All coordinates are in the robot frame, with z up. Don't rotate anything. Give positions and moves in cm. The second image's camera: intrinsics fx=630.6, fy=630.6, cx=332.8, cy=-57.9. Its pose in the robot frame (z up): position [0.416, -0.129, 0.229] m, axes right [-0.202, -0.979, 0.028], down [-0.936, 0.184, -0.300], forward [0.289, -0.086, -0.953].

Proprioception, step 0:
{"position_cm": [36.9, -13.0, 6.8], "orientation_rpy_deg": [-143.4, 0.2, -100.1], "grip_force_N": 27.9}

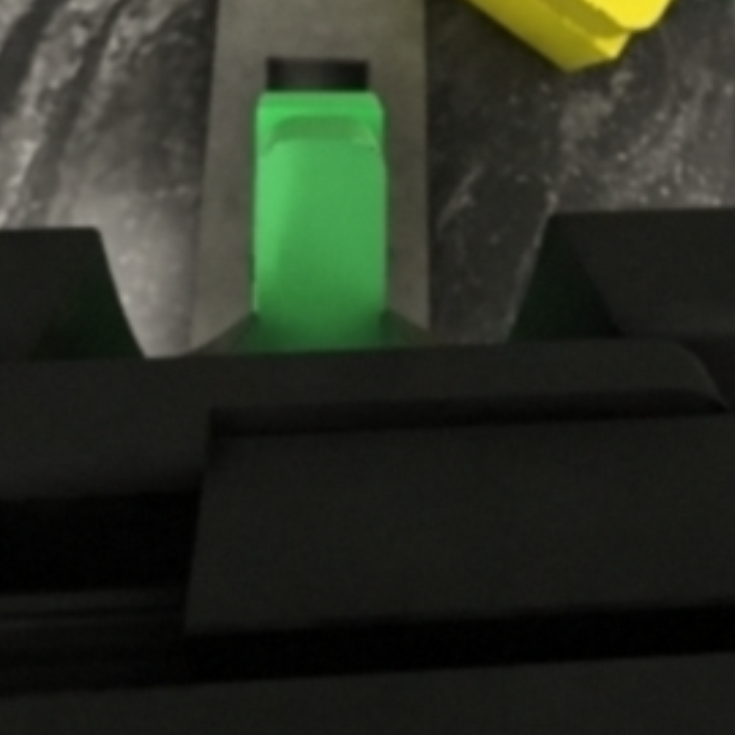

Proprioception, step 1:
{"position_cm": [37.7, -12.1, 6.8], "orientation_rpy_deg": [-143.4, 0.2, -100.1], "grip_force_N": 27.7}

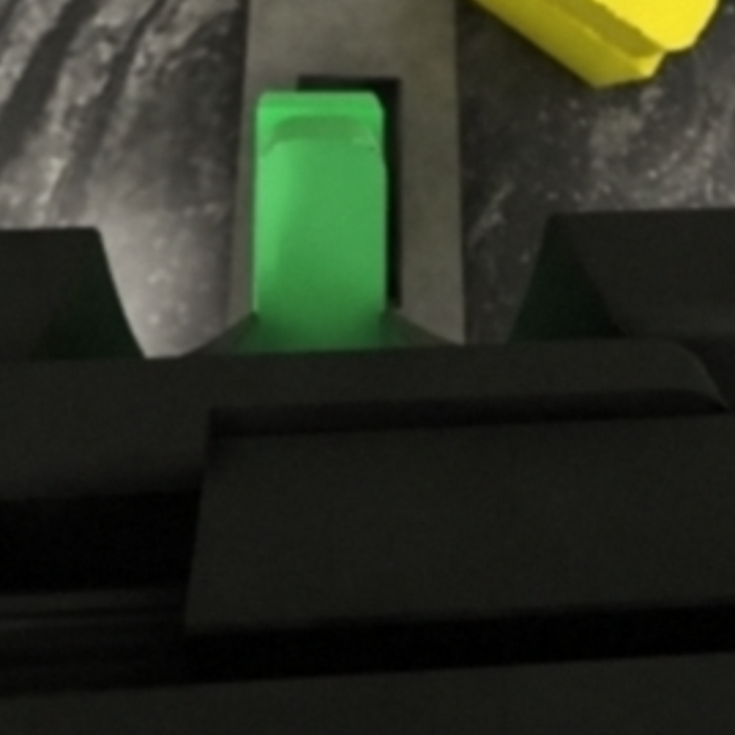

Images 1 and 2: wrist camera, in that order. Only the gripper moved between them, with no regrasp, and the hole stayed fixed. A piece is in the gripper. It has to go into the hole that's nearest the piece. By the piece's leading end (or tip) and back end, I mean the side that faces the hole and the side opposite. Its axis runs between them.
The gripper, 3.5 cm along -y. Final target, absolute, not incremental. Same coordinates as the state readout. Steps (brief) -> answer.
Now at [37.7, -12.1, 6.8]
Move by [0.0, -3.5, 0.0]
x: 37.7 + 0.0 = 37.7
y: -12.1 - 3.5 = -15.6
z: 6.8 + 0.0 = 6.8
=> [37.7, -15.6, 6.8]
